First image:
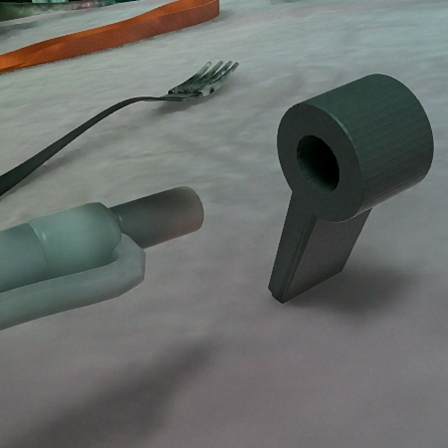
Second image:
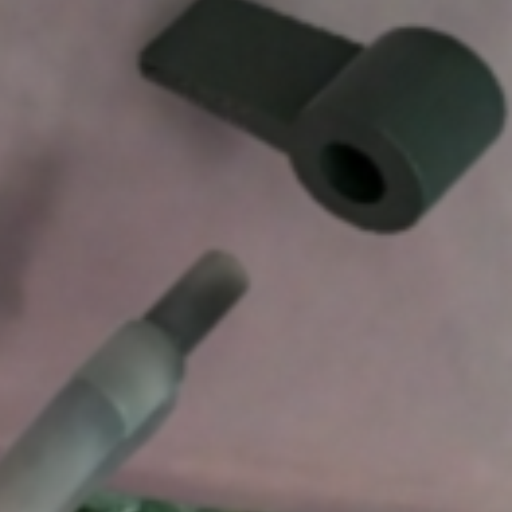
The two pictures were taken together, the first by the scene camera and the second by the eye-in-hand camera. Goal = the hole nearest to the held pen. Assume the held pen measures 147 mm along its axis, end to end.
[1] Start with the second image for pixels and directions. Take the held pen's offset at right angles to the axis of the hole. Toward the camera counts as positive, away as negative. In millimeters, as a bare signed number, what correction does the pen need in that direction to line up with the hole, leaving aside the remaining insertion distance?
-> -3.5
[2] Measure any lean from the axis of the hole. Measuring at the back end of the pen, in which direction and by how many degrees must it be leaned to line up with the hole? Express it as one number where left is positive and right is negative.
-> +3°
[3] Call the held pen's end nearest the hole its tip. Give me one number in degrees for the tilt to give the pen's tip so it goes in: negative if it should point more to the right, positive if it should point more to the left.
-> -3°
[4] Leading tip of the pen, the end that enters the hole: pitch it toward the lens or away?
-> Toward the lens
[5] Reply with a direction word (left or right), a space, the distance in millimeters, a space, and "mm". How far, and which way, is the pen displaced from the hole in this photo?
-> left 3.9 mm
